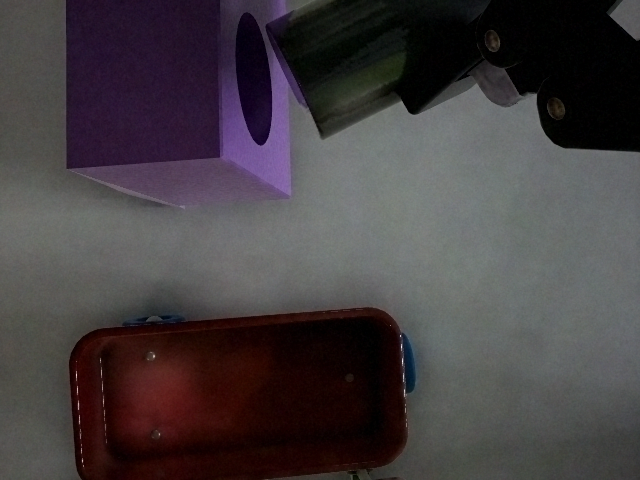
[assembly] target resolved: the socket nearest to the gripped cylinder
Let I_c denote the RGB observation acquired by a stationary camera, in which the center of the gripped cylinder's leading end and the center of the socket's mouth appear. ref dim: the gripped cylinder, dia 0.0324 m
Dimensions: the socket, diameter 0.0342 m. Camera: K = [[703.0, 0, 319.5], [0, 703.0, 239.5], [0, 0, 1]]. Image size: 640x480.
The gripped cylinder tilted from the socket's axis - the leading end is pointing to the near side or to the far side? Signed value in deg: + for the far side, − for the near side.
-16
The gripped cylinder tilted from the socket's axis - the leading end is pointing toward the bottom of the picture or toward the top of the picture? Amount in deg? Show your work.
Leading end at (293, 84)
30 mm back along its center line: (397, 31)
If it were straight, that would be at (410, 73)
The difference has a component of 43.6 px toward the top of the picture
At about 4.09 px/mm, that's 43.6 / 4.09 = 10.7 mm
Its rear end leans asin(10.7 / 30) = 21° that way, so its leading end points toward the bottom of the picture
Answer: Down, 21 degrees
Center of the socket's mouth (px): (255, 80)
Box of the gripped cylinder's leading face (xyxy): [264, 24, 321, 141]
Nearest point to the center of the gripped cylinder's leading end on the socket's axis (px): (294, 76)
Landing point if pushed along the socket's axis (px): (253, 88)
